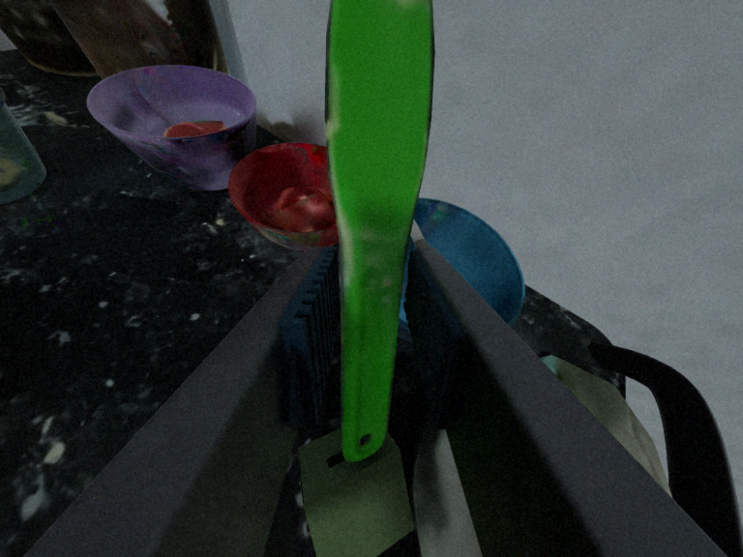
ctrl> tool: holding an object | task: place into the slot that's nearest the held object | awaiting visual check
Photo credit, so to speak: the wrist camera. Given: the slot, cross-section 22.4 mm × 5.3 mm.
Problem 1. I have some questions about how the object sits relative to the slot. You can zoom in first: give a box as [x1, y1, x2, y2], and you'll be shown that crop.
[220, 290, 480, 550]
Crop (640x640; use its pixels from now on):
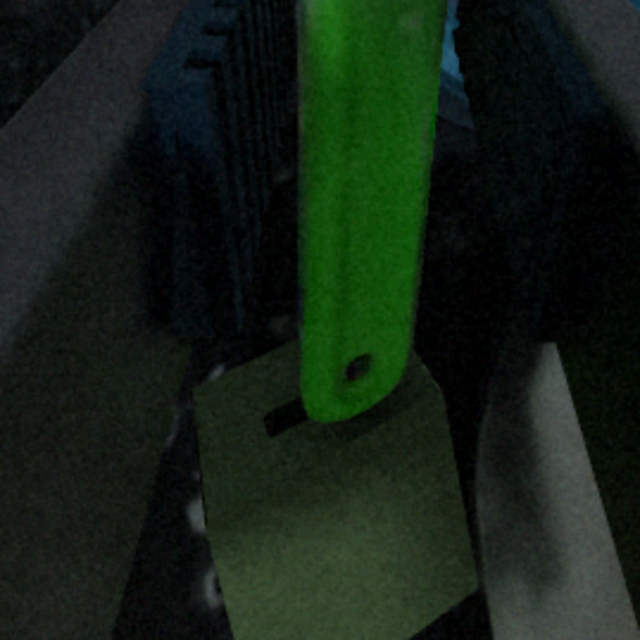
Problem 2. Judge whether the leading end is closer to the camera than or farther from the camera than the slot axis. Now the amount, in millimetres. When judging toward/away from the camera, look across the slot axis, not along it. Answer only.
Closer, 7.2 mm
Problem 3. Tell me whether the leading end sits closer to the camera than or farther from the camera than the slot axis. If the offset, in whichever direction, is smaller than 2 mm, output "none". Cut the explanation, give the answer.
Closer
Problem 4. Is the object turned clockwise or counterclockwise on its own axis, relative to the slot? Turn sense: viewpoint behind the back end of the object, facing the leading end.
Counterclockwise
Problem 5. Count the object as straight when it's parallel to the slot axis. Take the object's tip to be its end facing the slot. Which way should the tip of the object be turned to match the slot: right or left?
Right
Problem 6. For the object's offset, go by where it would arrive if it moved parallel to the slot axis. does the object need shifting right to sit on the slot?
no
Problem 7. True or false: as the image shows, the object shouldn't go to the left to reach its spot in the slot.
False
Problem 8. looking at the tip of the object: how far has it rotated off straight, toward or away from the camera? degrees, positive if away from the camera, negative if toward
+14.4°
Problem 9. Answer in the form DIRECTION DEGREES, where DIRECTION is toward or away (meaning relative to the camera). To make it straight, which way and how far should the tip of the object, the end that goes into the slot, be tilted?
toward 14.4
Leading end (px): [356, 405]
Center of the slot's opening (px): [324, 396]
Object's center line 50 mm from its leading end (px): [369, 165]
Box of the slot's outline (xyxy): [262, 357, 385, 439]
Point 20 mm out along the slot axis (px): [303, 298]
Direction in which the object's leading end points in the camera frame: [-0.05, 0.94, 0.33]
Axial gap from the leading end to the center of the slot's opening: 2.8 mm
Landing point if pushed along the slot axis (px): [359, 419]
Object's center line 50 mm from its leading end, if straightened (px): [299, 134]
